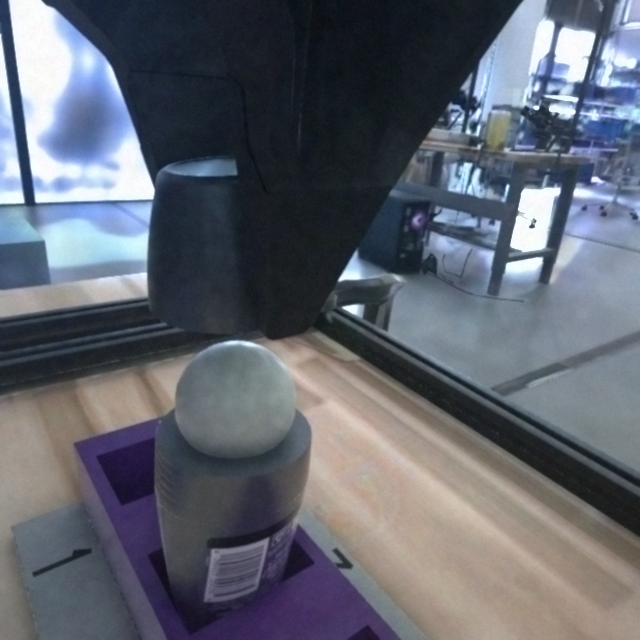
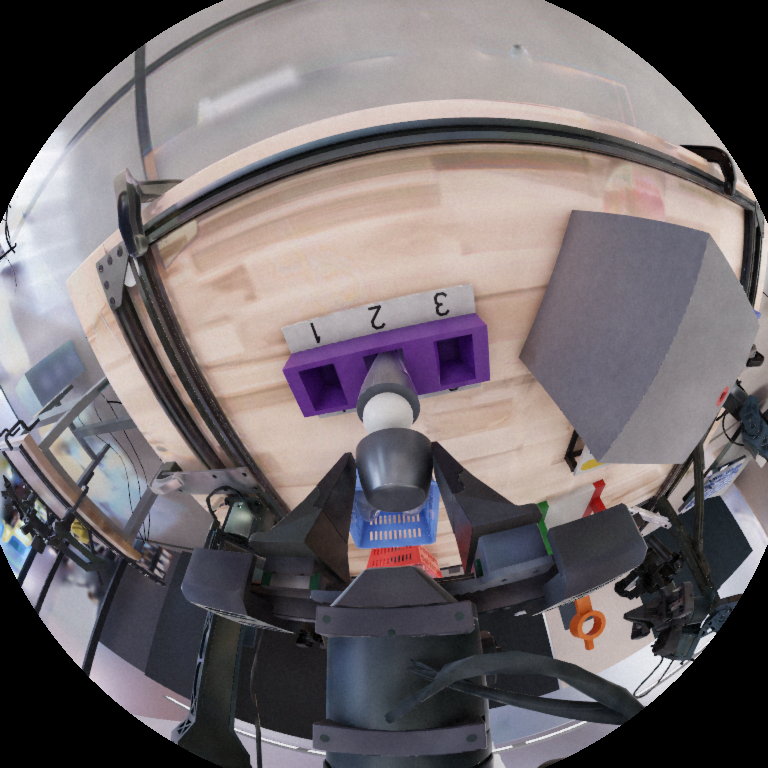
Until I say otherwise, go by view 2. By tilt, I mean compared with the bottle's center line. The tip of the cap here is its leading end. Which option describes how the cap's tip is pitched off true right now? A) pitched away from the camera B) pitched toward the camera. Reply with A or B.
B

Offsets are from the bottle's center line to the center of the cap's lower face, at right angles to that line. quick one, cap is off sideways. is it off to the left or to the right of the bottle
to the right

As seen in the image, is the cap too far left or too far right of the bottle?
Too far right
